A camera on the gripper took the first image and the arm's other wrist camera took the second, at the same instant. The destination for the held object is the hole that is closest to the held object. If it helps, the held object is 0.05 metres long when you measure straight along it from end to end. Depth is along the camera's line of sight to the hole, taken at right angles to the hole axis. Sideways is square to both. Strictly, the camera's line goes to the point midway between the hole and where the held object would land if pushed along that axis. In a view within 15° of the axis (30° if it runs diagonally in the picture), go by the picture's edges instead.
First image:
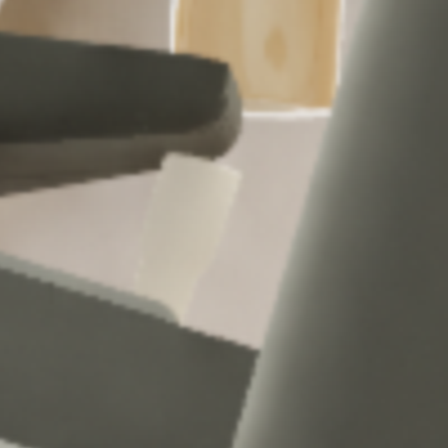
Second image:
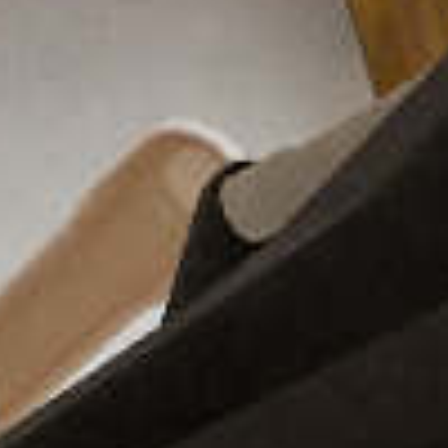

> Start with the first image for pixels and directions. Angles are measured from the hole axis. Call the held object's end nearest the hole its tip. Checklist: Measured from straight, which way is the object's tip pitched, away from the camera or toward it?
The tip is pitched 9.5° toward the camera.
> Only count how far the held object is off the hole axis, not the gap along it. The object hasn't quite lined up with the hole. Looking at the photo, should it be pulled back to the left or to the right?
It should be pulled back to the right.
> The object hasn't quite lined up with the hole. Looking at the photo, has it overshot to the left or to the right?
It has overshot to the left.
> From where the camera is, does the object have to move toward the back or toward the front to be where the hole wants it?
back
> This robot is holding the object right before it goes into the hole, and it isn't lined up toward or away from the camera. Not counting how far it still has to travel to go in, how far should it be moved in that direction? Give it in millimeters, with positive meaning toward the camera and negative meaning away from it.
-3.2 mm
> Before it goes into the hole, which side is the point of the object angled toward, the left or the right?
It's angled toward the right.
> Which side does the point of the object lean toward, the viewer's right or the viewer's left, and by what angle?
The viewer's right, 16.8°
